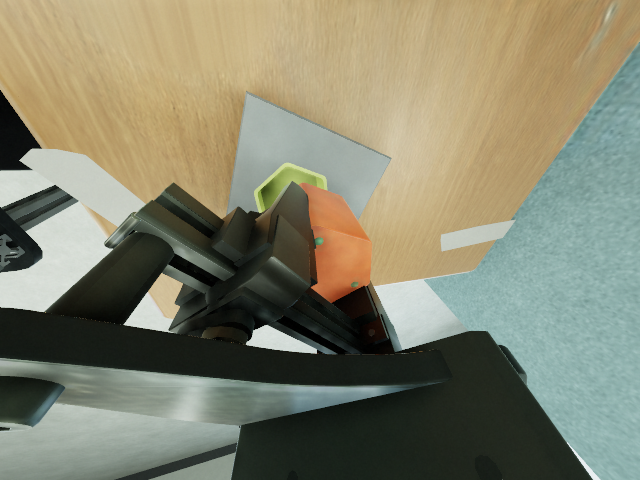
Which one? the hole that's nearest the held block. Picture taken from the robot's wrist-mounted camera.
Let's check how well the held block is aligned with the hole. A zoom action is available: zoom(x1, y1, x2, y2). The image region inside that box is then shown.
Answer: zoom(200, 100, 400, 300)
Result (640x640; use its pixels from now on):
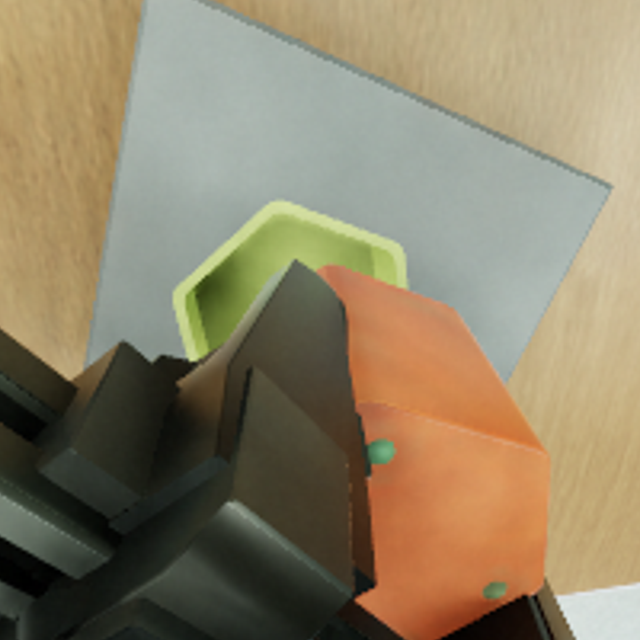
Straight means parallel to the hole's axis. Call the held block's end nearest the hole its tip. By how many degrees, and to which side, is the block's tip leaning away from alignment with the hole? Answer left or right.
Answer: 4 degrees, right
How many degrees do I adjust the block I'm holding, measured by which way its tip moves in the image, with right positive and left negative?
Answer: -4°
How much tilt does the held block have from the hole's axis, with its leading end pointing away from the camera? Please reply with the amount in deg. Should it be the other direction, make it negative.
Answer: 2
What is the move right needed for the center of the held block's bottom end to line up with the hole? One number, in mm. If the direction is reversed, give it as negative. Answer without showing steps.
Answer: -4
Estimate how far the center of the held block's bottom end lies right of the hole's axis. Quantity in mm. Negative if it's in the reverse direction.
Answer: 4
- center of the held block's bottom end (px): [345, 391]
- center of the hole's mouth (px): [298, 331]
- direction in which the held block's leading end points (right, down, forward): [-0.16, -0.57, 0.80]
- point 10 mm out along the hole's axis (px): [305, 354]
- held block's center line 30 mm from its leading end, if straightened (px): [388, 510]
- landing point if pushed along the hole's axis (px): [322, 329]
